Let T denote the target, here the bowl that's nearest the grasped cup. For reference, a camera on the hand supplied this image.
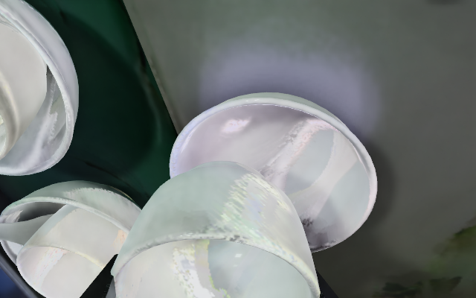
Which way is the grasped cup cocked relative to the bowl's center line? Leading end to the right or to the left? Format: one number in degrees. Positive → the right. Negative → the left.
-8
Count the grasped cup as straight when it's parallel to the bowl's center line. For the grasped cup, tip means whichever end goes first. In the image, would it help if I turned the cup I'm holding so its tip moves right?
Yes
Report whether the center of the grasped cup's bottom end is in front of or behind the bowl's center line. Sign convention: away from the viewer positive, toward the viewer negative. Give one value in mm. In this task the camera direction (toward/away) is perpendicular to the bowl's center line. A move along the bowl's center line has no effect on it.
5.7
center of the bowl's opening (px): (268, 188)
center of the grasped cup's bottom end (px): (224, 197)
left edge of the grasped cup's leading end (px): (175, 189)
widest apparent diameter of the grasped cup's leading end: 99 px
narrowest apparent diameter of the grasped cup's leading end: 70 px
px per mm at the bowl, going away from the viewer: 1.7
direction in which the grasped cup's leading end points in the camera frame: [0.05, -0.62, 0.78]
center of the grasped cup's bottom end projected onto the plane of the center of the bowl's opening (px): (227, 188)
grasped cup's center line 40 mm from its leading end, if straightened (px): (200, 275)
